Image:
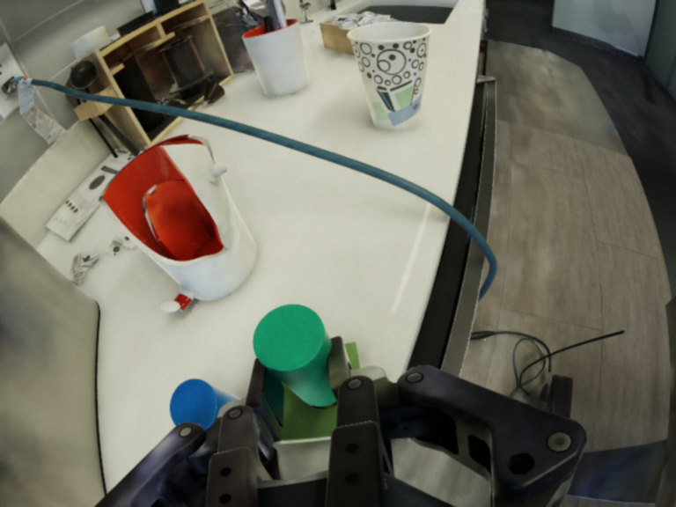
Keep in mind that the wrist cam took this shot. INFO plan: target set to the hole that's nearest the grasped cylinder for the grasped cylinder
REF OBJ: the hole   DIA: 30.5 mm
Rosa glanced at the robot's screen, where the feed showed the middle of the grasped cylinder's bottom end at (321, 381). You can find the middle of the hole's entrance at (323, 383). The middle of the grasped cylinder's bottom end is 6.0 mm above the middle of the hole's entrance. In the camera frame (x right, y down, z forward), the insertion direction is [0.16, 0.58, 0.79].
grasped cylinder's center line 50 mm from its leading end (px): (294, 346)
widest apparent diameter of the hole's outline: 53 px
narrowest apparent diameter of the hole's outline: 50 px
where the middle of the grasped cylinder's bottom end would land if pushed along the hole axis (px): (323, 383)
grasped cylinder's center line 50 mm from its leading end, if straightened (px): (295, 354)

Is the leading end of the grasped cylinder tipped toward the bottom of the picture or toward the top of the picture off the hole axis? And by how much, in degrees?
down, 4°

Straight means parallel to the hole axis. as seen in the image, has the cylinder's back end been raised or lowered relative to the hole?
it's been raised.

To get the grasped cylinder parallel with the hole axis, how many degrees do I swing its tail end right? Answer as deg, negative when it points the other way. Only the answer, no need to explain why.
1
